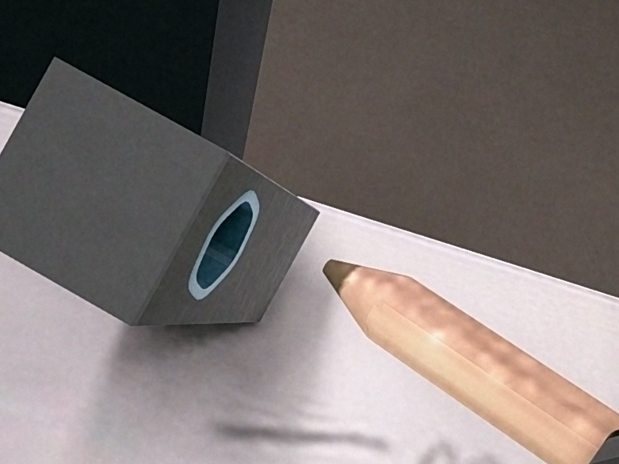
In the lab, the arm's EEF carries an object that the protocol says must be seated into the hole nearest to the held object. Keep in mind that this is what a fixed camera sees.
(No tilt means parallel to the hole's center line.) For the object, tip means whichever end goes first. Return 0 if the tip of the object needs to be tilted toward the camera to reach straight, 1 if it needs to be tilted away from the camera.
0
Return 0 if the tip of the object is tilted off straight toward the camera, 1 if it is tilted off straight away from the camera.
1
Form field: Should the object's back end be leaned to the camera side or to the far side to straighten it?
The back end should be leaned 13° to the far side.
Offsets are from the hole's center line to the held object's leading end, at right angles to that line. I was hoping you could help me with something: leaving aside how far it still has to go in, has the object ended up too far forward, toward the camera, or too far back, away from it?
forward
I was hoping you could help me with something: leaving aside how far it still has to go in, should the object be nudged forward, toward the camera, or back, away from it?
back
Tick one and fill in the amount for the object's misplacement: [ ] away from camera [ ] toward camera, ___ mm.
Toward camera, 10.2 mm
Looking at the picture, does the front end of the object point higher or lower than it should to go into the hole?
higher
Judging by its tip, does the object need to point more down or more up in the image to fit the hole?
down
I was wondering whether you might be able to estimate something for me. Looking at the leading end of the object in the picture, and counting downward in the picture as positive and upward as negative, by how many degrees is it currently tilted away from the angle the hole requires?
-5°
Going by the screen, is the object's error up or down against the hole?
The error is up on the screen.
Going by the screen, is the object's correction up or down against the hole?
The correction is down on the screen.
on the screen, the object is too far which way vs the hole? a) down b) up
b
